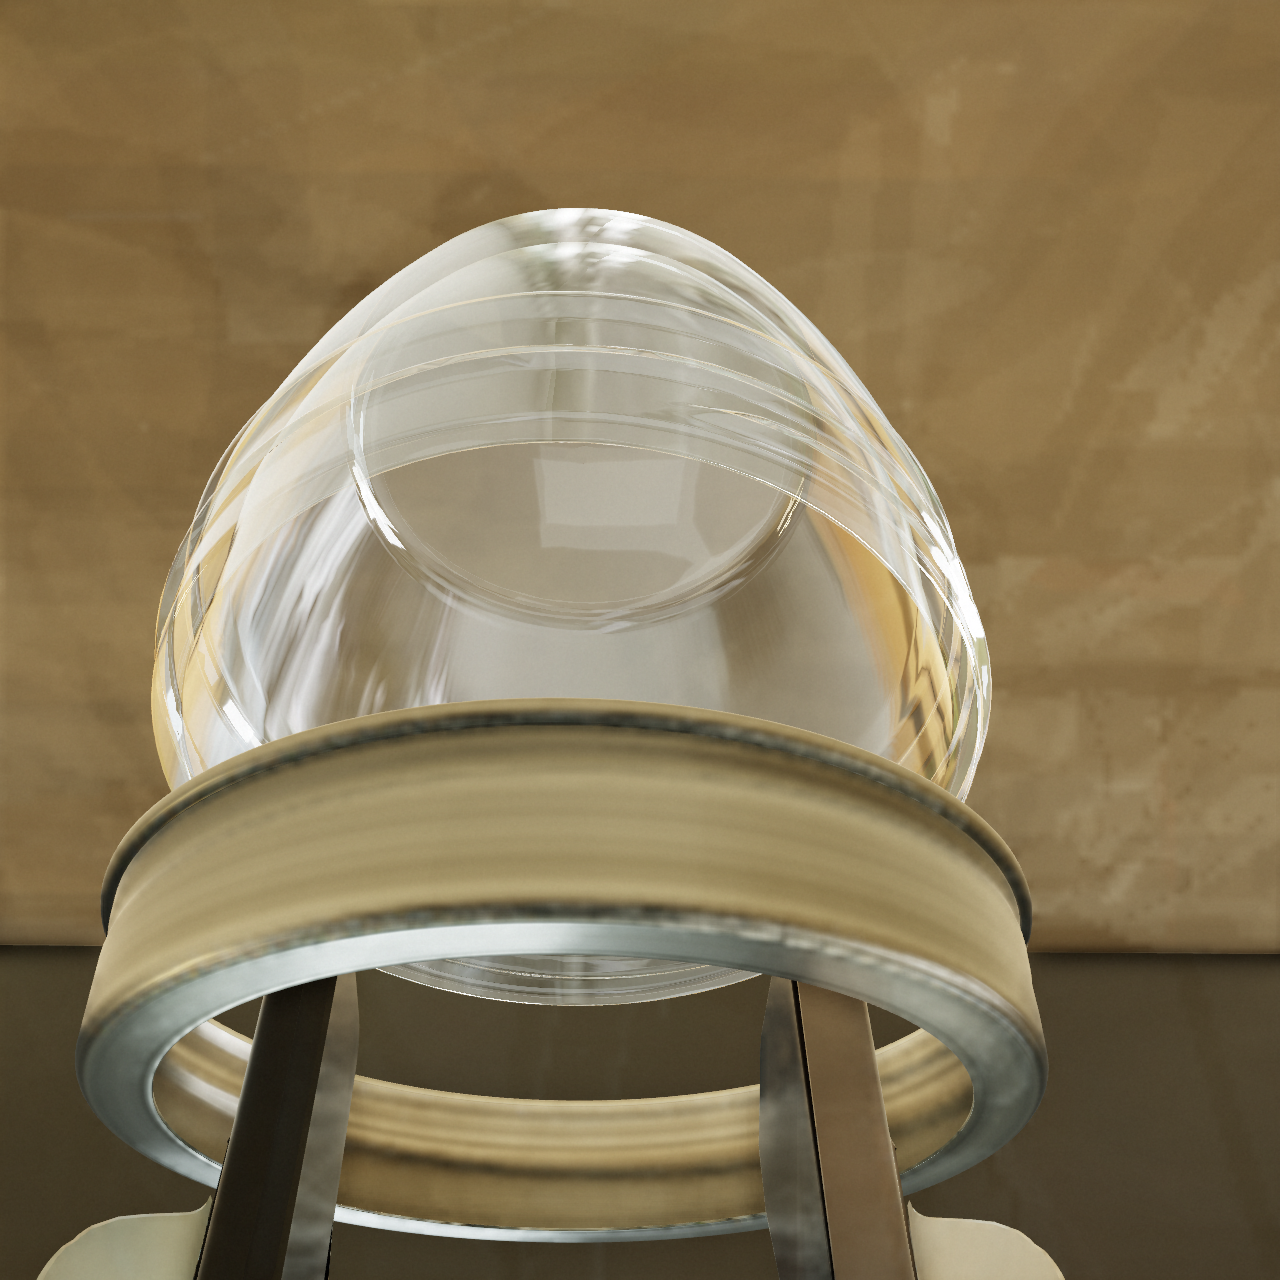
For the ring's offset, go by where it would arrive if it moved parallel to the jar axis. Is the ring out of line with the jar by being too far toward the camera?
No
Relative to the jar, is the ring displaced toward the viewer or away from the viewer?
Away from the viewer
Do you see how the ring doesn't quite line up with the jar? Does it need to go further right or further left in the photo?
It needs to go further left.
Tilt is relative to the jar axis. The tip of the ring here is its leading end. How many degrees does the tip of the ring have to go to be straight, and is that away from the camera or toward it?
11.5°, away from the camera
